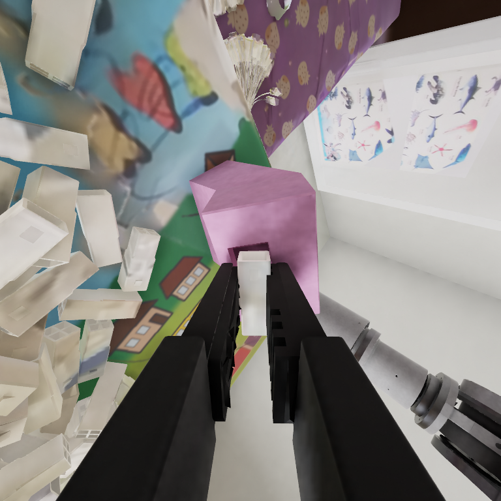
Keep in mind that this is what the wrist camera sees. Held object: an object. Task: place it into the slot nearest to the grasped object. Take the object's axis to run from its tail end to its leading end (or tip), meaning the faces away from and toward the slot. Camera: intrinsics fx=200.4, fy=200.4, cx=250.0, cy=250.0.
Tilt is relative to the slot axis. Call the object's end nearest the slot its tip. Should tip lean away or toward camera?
toward

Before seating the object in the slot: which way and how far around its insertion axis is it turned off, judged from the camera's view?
clockwise 10°

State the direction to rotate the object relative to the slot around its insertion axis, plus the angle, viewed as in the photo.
counterclockwise, 10°

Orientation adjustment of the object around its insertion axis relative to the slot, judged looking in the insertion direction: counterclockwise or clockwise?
counterclockwise
